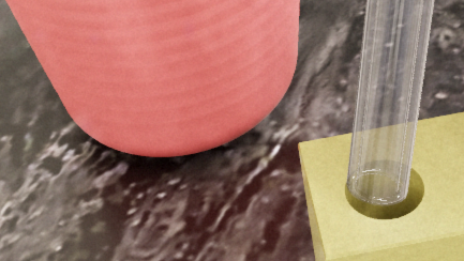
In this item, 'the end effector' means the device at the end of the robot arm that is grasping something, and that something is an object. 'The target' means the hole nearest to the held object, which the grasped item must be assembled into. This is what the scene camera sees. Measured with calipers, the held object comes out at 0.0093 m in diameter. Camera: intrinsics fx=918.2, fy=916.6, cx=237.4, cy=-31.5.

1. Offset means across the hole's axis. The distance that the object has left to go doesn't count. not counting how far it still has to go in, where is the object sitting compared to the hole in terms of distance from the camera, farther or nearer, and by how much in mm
nearer, 1.0 mm

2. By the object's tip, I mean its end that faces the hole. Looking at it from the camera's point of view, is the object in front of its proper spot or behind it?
front

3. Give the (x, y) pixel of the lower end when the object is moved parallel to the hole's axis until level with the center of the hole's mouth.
(377, 194)

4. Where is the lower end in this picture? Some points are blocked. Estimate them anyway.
(376, 187)

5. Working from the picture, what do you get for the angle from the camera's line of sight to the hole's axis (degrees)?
42

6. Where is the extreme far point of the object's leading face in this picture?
(374, 170)

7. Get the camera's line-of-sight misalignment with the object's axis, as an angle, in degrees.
56

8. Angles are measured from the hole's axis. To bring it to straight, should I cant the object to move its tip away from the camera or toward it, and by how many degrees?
Tip away from the camera, 13°

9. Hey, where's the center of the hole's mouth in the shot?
(384, 188)

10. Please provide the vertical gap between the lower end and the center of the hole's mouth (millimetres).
1.5

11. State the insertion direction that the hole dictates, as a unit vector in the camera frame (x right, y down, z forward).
[0.15, 0.82, 0.55]

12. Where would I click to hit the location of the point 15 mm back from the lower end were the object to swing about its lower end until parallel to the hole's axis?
(370, 115)

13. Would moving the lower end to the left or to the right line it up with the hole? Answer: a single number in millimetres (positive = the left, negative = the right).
-1.1

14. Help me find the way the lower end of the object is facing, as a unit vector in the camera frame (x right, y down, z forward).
[-0.05, 0.93, 0.36]

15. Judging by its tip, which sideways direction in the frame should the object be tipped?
Right

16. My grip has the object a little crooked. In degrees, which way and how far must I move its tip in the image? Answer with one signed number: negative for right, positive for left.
-10°

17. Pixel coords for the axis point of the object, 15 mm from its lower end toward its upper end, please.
(387, 101)
